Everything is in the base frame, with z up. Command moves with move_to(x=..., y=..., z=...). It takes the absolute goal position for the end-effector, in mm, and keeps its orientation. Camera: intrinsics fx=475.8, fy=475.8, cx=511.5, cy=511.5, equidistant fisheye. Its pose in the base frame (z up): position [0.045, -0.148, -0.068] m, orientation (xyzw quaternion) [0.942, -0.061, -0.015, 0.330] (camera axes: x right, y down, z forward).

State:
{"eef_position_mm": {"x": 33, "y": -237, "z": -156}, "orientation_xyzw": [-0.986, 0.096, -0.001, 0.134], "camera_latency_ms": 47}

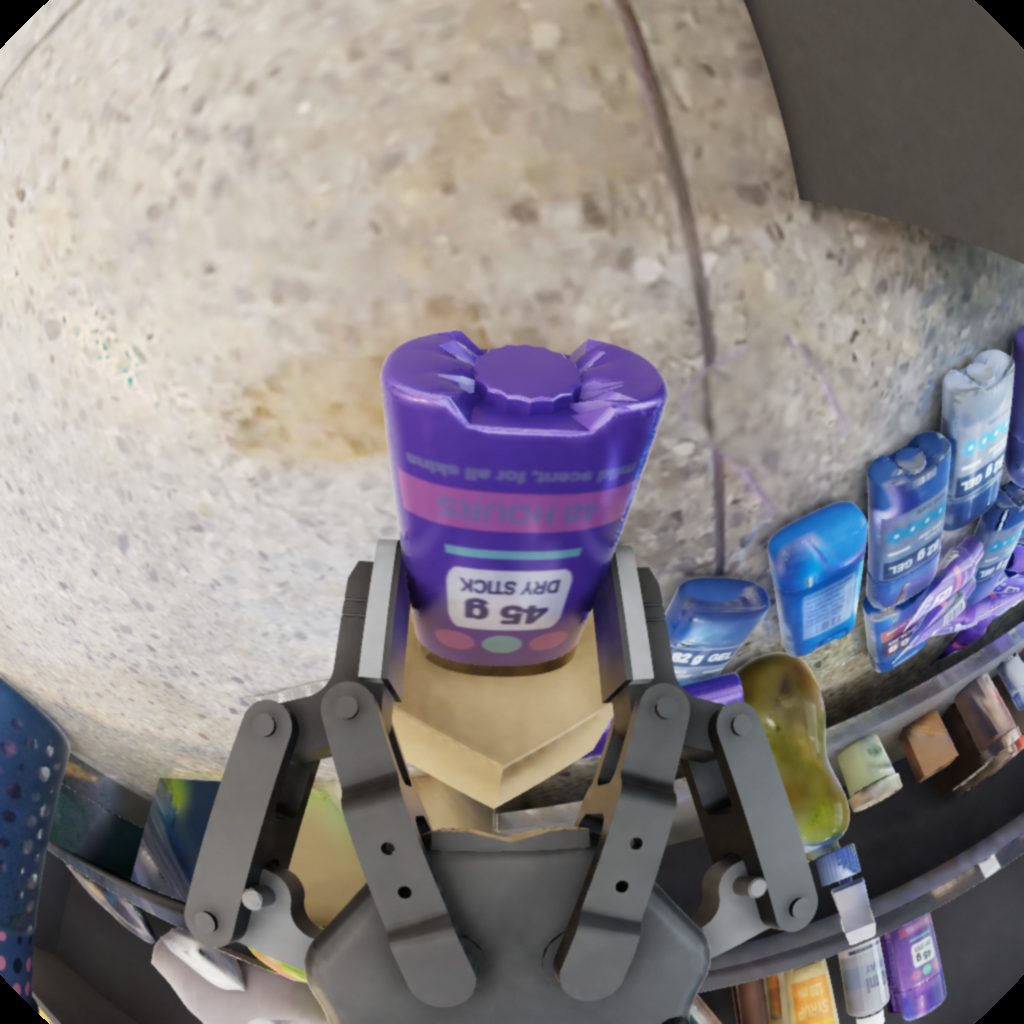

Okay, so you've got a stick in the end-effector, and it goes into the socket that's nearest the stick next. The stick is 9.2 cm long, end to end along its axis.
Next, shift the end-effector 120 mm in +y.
move_to(x=33, y=-117, z=-156)
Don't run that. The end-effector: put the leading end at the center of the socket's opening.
move_to(x=31, y=-248, z=-158)
